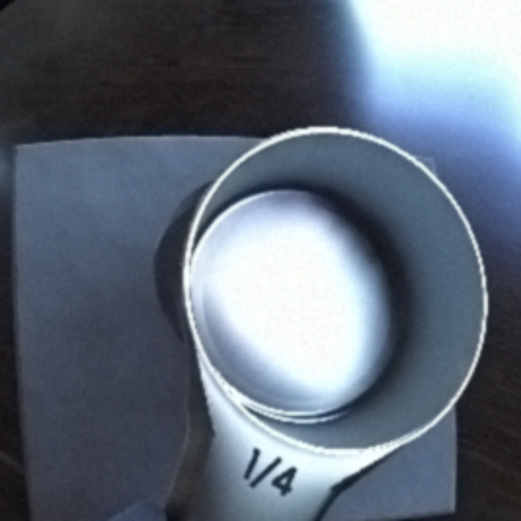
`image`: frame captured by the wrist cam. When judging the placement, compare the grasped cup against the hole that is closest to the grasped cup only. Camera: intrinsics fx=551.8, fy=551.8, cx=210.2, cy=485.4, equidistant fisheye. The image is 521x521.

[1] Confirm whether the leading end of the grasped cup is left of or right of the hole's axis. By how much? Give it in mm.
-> Right, 0.8 mm
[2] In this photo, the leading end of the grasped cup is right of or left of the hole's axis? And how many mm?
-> Right, 0.8 mm
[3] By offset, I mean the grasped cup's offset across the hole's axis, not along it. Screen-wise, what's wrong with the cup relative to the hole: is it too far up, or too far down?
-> It's too far down on the screen.
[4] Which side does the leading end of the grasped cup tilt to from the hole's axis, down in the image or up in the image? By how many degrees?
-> Up, 4°
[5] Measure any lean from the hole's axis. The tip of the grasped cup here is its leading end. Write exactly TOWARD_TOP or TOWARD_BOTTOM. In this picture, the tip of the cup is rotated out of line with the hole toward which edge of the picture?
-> TOWARD_TOP
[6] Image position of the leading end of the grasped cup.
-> (301, 300)
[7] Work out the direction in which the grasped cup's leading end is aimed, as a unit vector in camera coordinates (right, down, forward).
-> [-0.20, -0.22, 0.95]
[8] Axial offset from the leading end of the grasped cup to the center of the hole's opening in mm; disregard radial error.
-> 27.8 mm
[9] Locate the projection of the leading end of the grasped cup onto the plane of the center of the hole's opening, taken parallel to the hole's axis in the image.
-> (266, 318)
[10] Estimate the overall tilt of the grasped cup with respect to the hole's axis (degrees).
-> 4°
